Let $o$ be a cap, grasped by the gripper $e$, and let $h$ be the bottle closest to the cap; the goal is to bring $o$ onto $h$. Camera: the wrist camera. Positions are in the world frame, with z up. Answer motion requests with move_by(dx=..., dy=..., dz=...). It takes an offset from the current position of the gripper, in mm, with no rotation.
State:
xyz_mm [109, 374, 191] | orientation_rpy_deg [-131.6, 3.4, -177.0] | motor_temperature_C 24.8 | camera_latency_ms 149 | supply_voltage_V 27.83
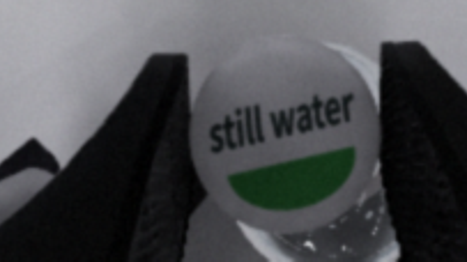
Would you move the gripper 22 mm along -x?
move_by(dx=-22, dy=0, dz=0)
